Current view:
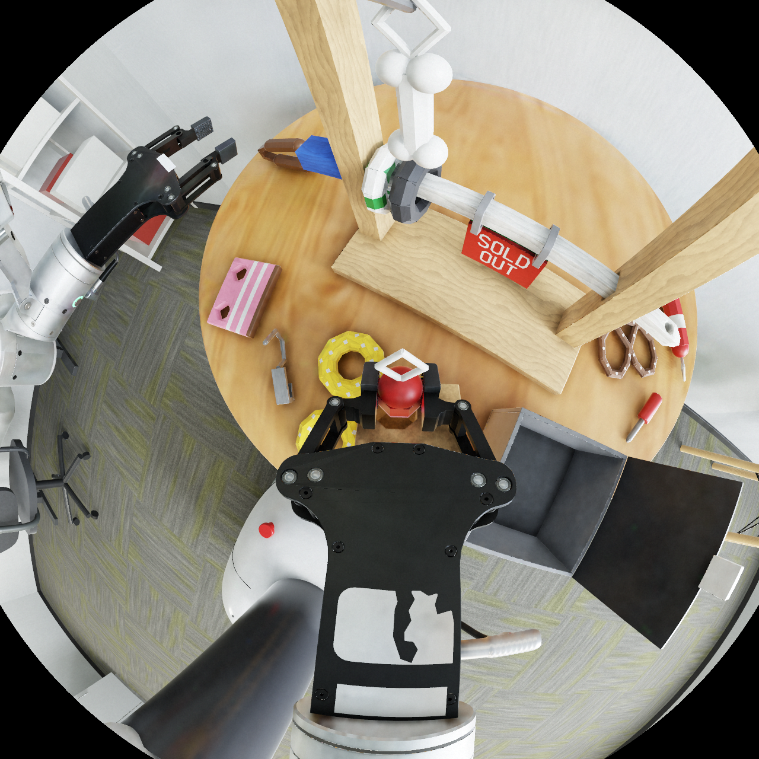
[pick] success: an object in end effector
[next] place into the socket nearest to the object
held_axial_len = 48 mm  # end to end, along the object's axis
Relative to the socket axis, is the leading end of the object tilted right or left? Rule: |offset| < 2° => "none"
none

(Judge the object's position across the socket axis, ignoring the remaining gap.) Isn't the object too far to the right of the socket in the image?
Yes

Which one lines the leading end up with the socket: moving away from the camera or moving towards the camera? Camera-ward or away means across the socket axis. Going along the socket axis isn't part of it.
Towards

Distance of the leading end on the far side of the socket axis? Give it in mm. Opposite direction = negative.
5

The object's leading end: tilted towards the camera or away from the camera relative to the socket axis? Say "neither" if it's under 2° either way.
Away
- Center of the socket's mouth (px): (395, 410)
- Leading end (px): (399, 397)
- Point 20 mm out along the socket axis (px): (397, 386)
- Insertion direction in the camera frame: [0.00, 0.66, 0.75]
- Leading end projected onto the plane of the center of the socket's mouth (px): (399, 403)
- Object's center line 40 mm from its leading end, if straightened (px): (403, 341)
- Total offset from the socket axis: 5 mm
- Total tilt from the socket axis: 16°
